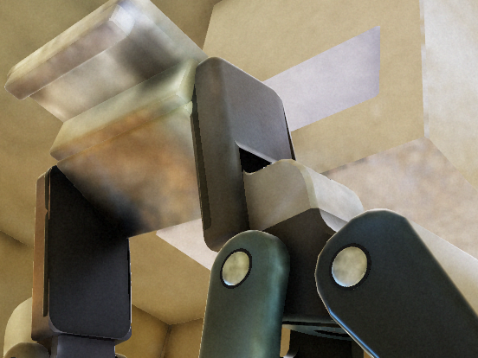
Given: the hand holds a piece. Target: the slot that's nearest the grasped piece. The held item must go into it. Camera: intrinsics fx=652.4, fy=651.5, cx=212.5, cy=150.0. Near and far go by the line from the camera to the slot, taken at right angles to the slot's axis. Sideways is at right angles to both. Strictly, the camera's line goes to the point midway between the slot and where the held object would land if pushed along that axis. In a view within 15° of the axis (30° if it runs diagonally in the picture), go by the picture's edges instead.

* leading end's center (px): (199, 187)
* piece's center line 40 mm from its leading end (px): (55, 72)
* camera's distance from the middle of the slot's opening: 14.9 cm
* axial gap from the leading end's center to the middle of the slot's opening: 6 mm
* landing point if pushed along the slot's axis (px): (218, 201)
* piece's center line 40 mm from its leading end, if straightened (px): (53, 78)
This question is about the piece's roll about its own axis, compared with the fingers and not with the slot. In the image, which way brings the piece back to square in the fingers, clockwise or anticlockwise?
anticlockwise
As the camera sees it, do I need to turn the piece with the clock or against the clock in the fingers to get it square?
against
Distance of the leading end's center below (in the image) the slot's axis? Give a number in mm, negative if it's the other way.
29
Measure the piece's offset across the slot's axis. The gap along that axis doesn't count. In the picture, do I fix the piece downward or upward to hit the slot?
Fix it upward in the picture.
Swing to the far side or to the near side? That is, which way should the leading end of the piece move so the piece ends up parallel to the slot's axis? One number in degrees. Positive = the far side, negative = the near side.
3
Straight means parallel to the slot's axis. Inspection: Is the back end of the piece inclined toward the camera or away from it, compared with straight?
The back end is inclined 3° away from the camera.
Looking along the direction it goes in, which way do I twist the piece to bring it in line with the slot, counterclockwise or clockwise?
Twist it 5° counterclockwise.
